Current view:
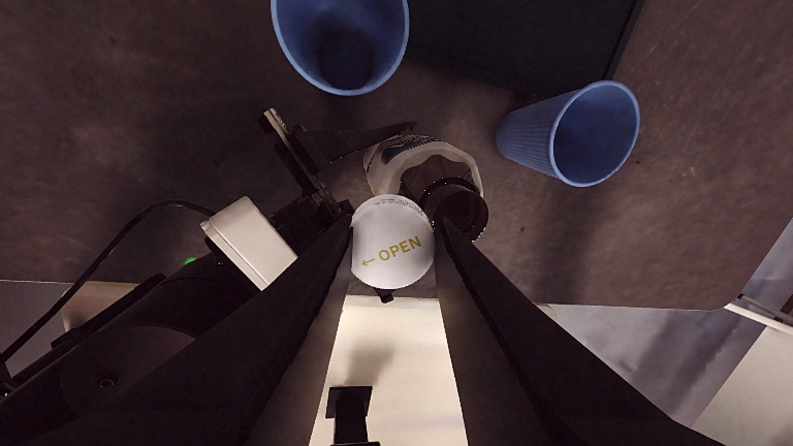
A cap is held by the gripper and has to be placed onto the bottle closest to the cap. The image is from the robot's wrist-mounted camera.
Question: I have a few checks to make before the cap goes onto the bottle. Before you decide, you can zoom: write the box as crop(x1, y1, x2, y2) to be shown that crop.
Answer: crop(210, 60, 580, 430)
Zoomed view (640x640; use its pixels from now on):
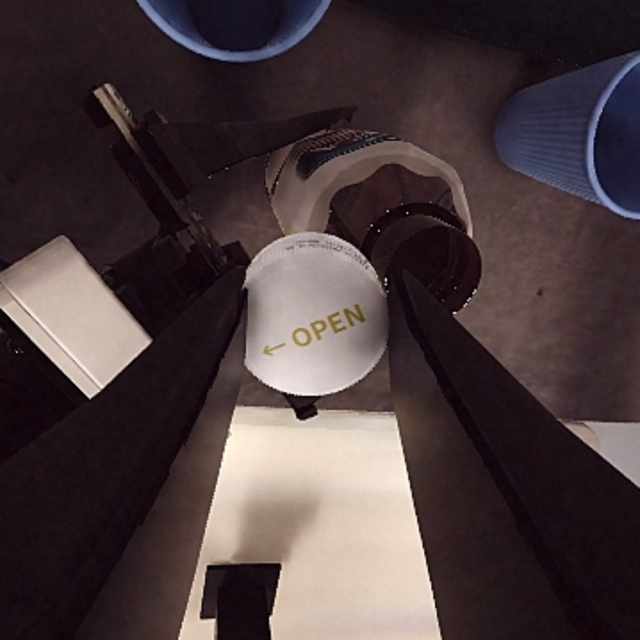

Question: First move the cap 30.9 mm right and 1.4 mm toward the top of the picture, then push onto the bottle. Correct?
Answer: No. Swing the cap's back end 8 degrees right, pivoting on its leading end. Then make that move, and slide it straight on.

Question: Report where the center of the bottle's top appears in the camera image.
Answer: (434, 276)

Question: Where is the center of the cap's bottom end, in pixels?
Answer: (310, 298)

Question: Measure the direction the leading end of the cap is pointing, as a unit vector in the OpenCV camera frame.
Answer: [-0.03, -0.36, 0.93]

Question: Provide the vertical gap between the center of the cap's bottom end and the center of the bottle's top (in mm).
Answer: 6.0 mm

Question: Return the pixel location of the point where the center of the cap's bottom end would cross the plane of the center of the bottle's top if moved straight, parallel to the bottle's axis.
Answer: (306, 289)
